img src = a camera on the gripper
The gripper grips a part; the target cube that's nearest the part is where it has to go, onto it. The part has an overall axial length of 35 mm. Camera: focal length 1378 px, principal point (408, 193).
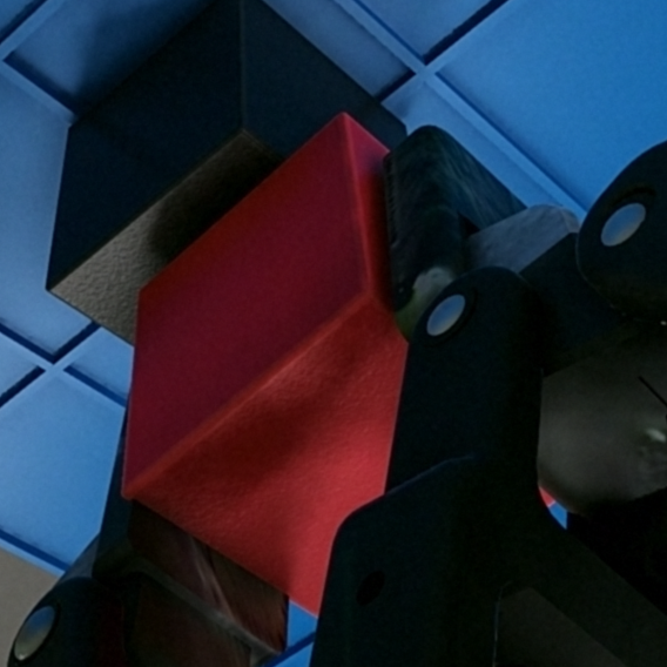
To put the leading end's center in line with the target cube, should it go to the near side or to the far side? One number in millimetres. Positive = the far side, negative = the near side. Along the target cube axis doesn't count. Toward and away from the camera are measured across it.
+3
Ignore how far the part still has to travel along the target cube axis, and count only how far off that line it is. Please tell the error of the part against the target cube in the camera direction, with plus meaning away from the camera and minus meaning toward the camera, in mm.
-3 mm
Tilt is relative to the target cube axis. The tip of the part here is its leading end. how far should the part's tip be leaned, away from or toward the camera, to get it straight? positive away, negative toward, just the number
-5.7°
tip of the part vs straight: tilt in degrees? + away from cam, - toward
+5.7°
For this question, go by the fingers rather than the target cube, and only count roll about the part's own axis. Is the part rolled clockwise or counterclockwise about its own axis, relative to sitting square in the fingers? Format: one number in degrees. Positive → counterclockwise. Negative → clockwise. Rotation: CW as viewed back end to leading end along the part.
+0.1
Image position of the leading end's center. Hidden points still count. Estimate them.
(339, 283)
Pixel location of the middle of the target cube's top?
(243, 286)
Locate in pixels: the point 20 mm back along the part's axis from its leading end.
(352, 389)
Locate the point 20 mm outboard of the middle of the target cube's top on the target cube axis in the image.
(245, 403)
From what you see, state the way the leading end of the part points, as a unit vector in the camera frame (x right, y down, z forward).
[-0.11, -0.54, 0.84]
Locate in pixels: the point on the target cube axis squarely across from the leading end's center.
(243, 306)
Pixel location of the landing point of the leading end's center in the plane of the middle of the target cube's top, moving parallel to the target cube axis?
(337, 263)
